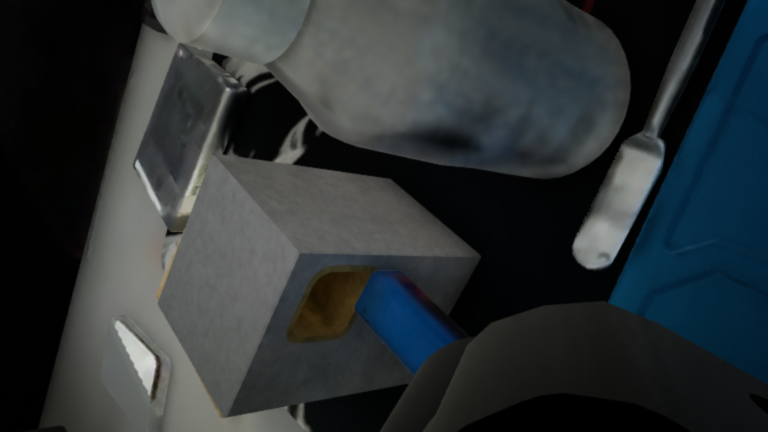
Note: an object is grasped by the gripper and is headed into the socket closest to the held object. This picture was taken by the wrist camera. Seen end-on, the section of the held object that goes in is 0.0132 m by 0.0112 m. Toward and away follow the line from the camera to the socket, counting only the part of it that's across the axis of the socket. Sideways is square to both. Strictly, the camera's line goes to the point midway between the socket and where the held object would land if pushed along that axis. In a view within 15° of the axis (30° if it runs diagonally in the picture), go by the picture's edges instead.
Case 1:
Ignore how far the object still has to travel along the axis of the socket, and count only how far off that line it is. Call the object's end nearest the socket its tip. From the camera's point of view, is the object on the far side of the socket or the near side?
The far side

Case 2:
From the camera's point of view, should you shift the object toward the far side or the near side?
The near side

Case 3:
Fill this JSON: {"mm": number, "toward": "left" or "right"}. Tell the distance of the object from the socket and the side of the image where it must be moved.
{"mm": 10.2, "toward": "left"}

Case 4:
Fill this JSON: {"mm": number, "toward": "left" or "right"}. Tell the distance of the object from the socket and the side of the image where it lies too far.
{"mm": 10.2, "toward": "right"}

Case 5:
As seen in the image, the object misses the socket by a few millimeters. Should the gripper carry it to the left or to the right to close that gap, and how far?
To the left, 10.2 mm
